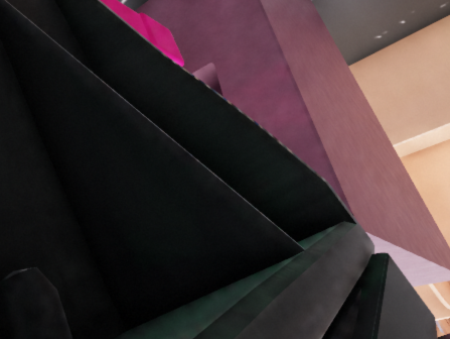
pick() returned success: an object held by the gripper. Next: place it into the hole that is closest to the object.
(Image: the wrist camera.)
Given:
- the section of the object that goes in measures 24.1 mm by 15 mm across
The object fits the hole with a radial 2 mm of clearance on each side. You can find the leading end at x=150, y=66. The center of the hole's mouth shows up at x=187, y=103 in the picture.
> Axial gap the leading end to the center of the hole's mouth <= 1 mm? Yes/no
no
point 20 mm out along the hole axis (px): x=144, y=81
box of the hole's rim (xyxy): [154, 61, 227, 145]
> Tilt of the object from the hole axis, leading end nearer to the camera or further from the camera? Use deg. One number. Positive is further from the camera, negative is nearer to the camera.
9
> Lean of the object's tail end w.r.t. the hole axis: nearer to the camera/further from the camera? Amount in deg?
nearer, 9°
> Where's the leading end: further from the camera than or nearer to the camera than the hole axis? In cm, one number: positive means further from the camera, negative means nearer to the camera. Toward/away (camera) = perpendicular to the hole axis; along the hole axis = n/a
0.17
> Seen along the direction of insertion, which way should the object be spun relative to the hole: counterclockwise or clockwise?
It should be spun clockwise.
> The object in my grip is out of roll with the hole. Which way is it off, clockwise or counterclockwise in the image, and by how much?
Counterclockwise, by 9°.
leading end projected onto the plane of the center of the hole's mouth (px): x=190, y=87
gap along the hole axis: 1.91 cm
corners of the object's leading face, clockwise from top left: x=118, y=67, x=170, y=28, x=187, y=65, x=129, y=104
